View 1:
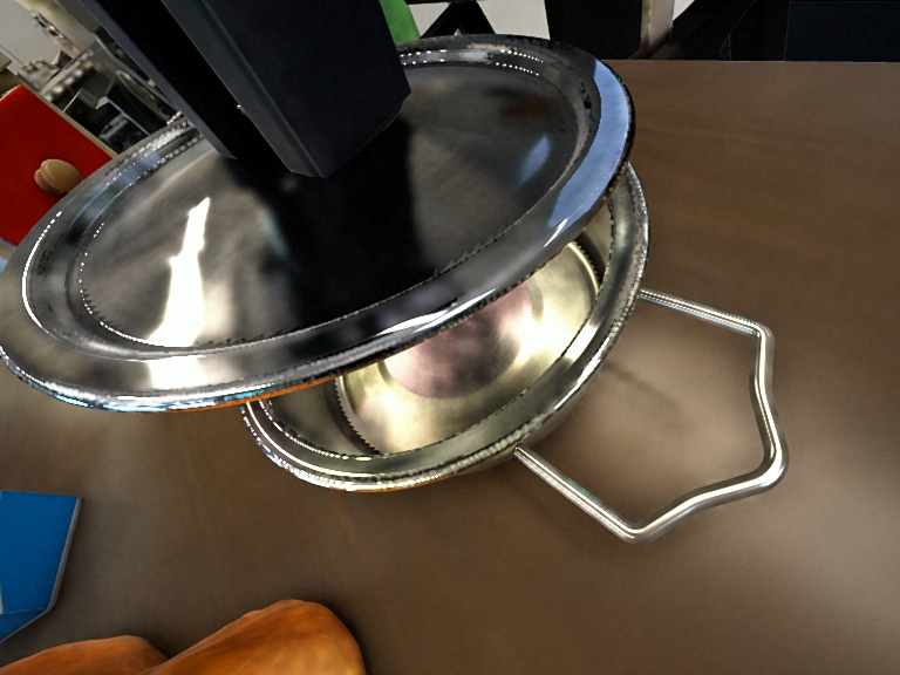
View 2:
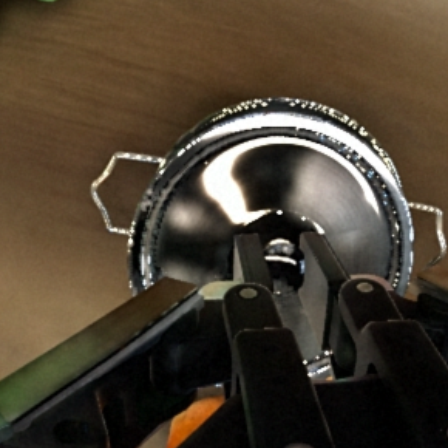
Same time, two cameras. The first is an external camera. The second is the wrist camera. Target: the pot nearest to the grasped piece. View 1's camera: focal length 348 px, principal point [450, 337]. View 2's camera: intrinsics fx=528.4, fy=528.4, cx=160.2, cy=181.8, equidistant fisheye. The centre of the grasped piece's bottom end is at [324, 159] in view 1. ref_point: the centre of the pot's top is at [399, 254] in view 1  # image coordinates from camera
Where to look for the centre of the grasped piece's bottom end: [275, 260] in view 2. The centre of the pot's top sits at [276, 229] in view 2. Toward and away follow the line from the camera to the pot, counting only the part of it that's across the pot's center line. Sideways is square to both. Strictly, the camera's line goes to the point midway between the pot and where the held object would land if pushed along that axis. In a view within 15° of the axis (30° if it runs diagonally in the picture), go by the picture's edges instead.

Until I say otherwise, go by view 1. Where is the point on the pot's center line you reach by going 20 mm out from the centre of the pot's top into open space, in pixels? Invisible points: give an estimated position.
[344, 183]
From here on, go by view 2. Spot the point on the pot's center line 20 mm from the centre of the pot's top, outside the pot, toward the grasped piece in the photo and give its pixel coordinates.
[278, 254]
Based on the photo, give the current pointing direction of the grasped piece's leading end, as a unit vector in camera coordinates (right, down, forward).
[0.05, -0.13, 0.99]
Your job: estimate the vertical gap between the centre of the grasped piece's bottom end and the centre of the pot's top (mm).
24.6 mm
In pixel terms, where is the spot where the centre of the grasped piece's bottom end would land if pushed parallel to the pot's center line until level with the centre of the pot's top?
[272, 228]
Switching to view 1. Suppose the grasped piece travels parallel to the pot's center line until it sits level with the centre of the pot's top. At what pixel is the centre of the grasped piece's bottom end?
[396, 251]
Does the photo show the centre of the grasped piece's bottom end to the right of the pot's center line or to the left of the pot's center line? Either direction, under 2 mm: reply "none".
none
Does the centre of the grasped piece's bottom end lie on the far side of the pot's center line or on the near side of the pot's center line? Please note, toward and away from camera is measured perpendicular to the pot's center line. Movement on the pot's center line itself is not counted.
far side
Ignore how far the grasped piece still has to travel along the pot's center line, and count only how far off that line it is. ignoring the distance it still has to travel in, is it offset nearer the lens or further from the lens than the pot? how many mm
further from the lens, 1.5 mm
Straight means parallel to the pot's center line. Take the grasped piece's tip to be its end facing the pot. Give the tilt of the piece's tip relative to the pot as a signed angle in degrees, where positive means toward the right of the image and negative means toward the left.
-14°
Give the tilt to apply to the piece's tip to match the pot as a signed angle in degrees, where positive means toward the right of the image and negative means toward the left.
+14°
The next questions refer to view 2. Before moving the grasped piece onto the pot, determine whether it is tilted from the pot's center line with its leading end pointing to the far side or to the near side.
far side
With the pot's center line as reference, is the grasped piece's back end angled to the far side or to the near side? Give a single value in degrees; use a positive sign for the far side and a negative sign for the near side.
-12
